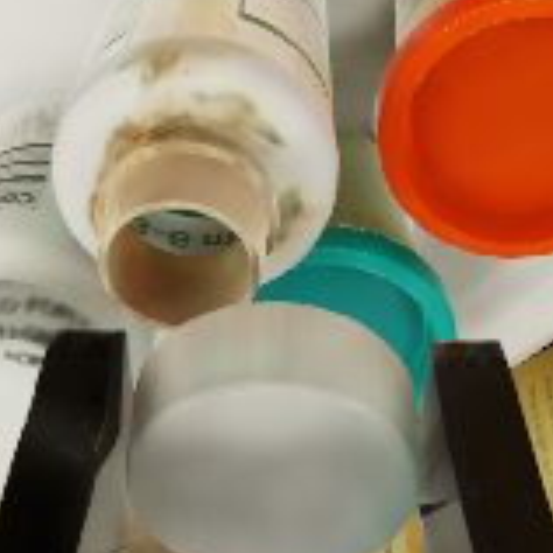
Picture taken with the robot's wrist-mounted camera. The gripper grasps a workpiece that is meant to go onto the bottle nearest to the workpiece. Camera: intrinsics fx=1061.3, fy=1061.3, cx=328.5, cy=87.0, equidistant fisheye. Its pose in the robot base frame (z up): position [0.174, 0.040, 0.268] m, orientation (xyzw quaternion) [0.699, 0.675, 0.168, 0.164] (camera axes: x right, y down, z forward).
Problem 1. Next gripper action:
Shift the workpiece 12 mm left and 11 mm to the far side. Then guide it straight on.

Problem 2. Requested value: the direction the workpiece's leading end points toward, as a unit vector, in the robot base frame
[0.02, 0.00, -1.00]

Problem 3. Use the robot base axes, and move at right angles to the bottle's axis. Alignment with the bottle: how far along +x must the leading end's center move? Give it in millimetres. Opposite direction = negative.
9

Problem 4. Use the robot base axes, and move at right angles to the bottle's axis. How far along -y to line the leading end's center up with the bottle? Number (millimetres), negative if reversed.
14

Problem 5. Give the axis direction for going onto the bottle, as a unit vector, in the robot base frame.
[0.00, 0.00, -1.00]

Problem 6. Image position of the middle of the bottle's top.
(178, 270)

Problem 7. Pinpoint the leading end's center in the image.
(275, 409)

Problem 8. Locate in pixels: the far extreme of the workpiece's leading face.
(260, 501)

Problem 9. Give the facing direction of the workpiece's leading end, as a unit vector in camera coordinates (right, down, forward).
[-0.02, -0.43, 0.90]

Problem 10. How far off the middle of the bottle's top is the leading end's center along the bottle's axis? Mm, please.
35 mm

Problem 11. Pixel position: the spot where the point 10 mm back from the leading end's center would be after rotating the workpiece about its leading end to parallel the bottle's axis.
(272, 486)

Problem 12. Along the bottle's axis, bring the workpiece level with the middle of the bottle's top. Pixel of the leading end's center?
(282, 210)

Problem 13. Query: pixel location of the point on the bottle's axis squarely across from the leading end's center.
(145, 471)
